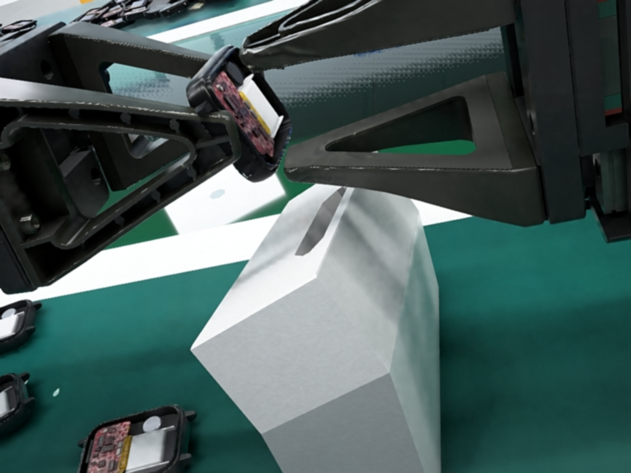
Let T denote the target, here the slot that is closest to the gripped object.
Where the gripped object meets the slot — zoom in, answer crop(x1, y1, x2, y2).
crop(160, 0, 500, 340)
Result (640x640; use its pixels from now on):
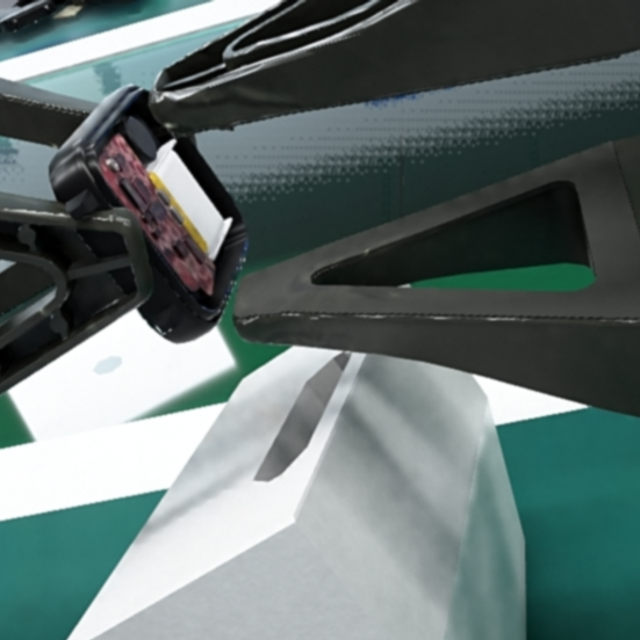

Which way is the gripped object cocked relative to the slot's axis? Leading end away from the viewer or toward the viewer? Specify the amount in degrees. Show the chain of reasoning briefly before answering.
If it were straight, the gripped object would be seen about 85° from end-on
It's seen about 76° from end-on
Its tail end leans 85 - 76 = 9° toward the viewer, so its leading end points away from the viewer
So: Away, 9 degrees

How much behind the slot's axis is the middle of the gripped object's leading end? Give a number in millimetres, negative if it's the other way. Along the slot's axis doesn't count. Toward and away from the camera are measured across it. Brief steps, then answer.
Leading end at [220, 296], slot at [306, 411]
Gap along the axis ≈ 25.4 mm
Pushed straight in, it lands at [304, 409]
Its miss has a component of 2.9 px away from the viewer
Scale that way ≈ 1.13 px/mm
Offset = 2.9 / 1.13 = 2.6 mm
So: 2.6
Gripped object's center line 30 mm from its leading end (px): [116, 156]
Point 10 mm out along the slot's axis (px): [273, 367]
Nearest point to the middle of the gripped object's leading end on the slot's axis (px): [221, 297]
